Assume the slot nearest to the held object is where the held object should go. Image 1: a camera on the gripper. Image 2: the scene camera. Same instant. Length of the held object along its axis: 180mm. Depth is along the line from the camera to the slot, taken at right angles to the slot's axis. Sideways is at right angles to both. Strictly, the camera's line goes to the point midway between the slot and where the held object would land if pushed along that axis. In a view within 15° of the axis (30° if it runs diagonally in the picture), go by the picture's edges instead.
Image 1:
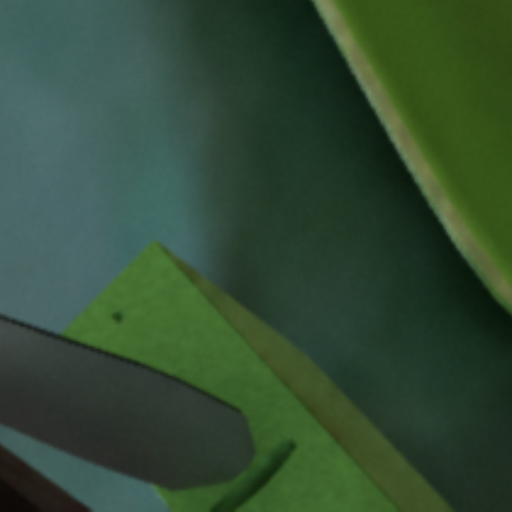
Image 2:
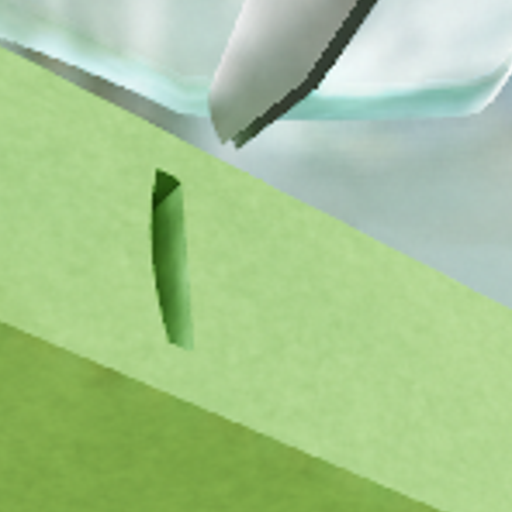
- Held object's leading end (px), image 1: (240,466)
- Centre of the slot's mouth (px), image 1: (254,481)
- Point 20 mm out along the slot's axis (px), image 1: (175,428)
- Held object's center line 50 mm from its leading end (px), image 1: (34,375)
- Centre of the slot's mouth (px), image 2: (169,255)
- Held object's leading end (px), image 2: (220,113)
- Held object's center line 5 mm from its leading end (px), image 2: (260,51)
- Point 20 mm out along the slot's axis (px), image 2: (365,61)
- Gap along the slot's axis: 13.5 mm
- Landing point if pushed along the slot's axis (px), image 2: (94,245)
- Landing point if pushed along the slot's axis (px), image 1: (292,502)
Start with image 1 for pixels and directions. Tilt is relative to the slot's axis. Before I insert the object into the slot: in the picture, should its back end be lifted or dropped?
Lifted
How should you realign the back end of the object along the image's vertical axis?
Tilt it up
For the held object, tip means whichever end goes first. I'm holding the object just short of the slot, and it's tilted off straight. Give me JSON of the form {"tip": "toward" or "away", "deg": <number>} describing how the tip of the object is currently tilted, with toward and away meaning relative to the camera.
{"tip": "away", "deg": 8}
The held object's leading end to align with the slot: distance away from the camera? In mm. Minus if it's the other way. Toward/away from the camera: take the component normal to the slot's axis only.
6.7
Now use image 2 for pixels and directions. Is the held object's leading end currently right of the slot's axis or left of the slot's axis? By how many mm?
Left, 4.0 mm
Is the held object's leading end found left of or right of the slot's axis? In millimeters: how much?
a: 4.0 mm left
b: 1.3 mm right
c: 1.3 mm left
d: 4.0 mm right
a
